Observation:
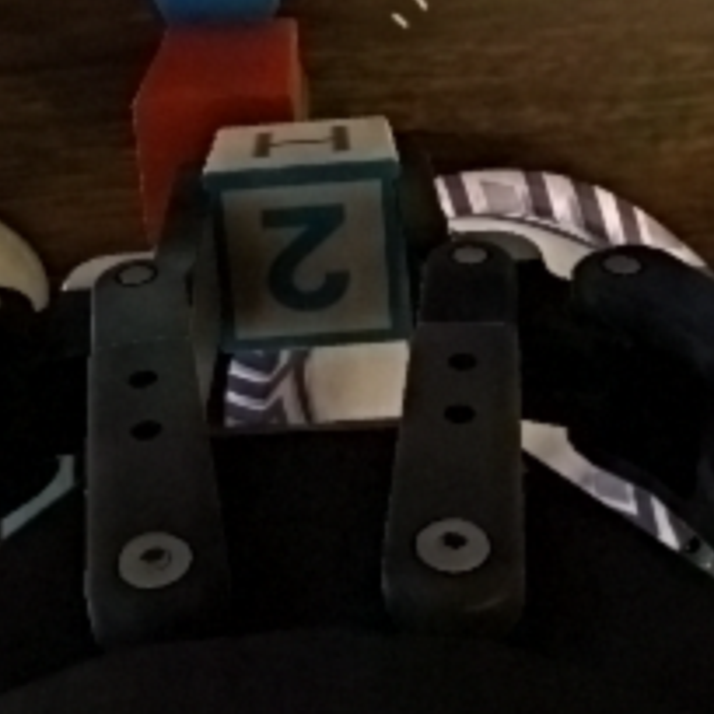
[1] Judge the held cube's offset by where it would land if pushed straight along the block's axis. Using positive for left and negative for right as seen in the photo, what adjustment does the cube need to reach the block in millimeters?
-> +17.2 mm
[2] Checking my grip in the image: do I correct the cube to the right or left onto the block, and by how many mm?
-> Left, 17.2 mm
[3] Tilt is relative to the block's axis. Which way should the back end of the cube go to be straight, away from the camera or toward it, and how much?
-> Away from the camera, 6 degrees.
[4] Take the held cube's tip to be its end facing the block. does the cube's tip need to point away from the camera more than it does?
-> no
